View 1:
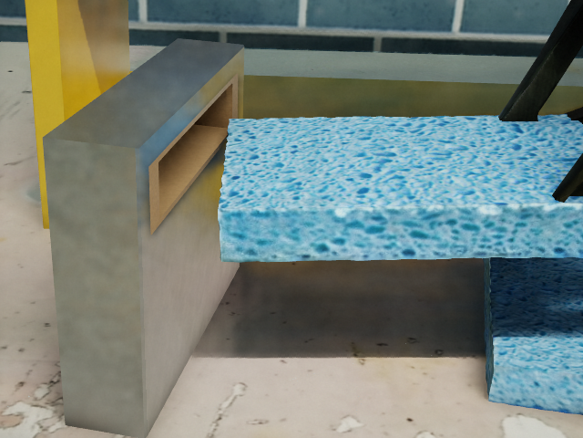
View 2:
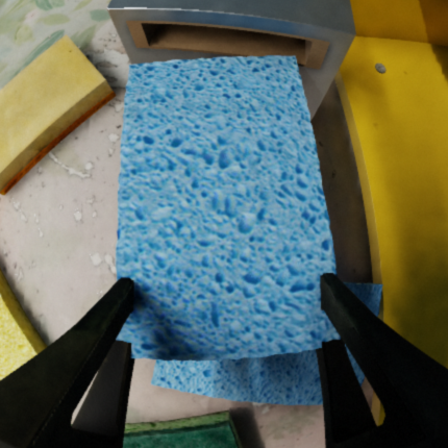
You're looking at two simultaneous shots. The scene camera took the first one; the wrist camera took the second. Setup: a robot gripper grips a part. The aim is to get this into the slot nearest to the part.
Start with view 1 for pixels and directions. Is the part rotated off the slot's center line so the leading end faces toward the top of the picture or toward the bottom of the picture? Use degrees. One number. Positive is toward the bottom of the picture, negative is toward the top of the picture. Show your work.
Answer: Leading end at x=223, y=181
50 mm back along its center line: x=385, y=180
If it were straight, that would be at x=385, y=201
The difference has a component of 21.1 px toward the top of the picture
At about 3.31 px/mm, that's 21.1 / 3.31 = 6.4 mm
Its back end leans asin(6.4 / 50) = 7° that way, so its leading end points toward the bottom of the picture
=> 7

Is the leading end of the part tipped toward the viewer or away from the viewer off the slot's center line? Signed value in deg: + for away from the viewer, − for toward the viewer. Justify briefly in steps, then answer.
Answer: If it were straight, the part would be seen about 76° from end-on
It's seen about 88° from end-on
Its back end leans 88 - 76 = 12° away from the viewer, so its leading end points toward the viewer
=> -12

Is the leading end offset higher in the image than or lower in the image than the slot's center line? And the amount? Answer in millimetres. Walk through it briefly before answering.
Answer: Leading end at x=223, y=181, slot at x=200, y=142
Gap along the axis ≈ 8.6 mm
Pushed straight in, it lands at x=196, y=178
Its miss has a component of 36.1 px toward the bottom of the picture
Scale that way ≈ 3.26 px/mm
Offset = 36.1 / 3.26 = 11.1 mm
=> lower, 11.1 mm

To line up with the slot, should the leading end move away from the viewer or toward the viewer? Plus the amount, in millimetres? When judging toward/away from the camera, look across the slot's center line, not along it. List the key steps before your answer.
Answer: View 1: leading end at x=223, y=181, slot at x=200, y=142
View 2: leading end at x=212, y=67, slot at x=225, y=41
Let g be the gap along the axis, d the offset away from view 1's camera, and s the offset downward in view 1
s ≈ 11.1 mm
In view 1 it looks 8.1 mm out along the axis: 0.96 g + 0.27 d - 0.01 s = 8.1
In view 2 it looks -3.2 mm across the axis (right is positive): 0.97 d - 0.24 s = -3.2
Solving: g = 8.7 mm, d = -0.6 mm
=> away, 0.6 mm
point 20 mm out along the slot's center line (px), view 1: x=263, y=150
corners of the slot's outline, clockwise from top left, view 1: x=232, y=82, x=232, y=128, x=159, y=219, x=158, y=161
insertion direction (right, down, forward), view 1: [-0.98, -0.12, 0.16]
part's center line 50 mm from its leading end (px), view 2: x=219, y=168
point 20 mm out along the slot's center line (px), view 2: x=217, y=75
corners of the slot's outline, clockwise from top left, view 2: x=140, y=22, x=313, y=41, x=305, y=64, x=148, y=46
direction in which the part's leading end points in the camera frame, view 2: [-0.04, -0.92, 0.39]
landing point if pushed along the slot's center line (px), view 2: x=215, y=53
